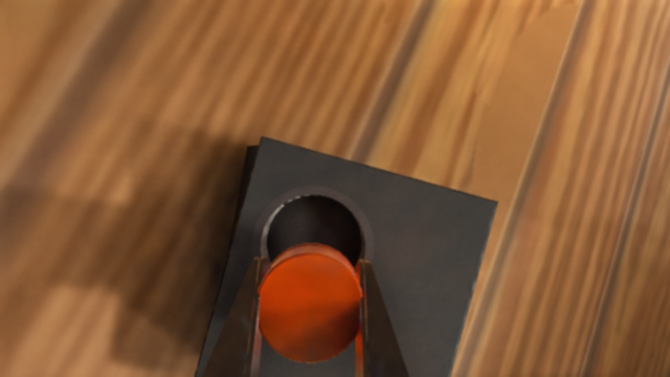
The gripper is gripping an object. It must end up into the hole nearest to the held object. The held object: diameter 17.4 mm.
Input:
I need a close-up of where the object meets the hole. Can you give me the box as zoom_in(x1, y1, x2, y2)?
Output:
zoom_in(230, 117, 490, 377)
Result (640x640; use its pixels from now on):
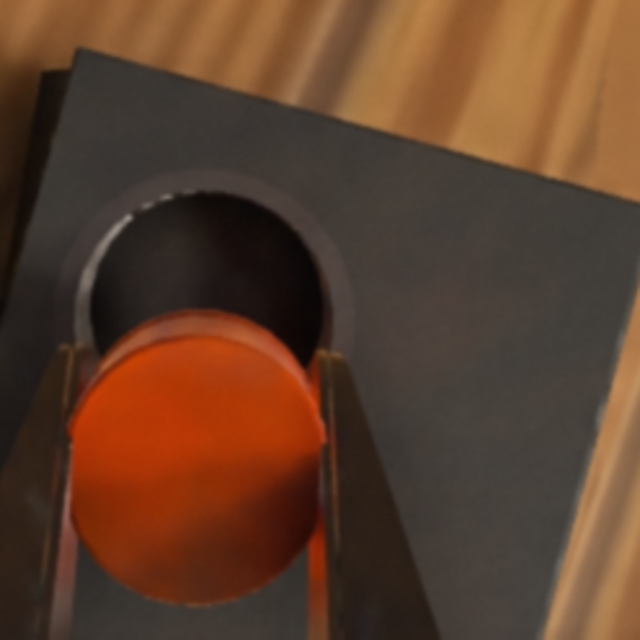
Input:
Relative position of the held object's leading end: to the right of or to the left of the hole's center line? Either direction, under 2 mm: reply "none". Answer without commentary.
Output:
none
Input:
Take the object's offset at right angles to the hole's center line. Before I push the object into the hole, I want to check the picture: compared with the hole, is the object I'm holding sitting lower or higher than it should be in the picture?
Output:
lower
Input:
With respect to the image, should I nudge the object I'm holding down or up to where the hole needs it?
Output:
up
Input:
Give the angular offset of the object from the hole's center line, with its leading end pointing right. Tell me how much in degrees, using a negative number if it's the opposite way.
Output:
-1
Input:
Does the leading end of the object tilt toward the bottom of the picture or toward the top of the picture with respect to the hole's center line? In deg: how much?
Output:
1° down
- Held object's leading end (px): (199, 428)
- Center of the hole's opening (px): (203, 320)
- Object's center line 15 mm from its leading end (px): (197, 453)
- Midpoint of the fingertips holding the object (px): (201, 355)
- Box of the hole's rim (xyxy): [75, 191, 332, 448]
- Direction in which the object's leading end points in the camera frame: [-0.03, 0.04, 1.00]
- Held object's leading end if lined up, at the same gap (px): (202, 325)
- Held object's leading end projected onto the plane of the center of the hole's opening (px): (200, 419)
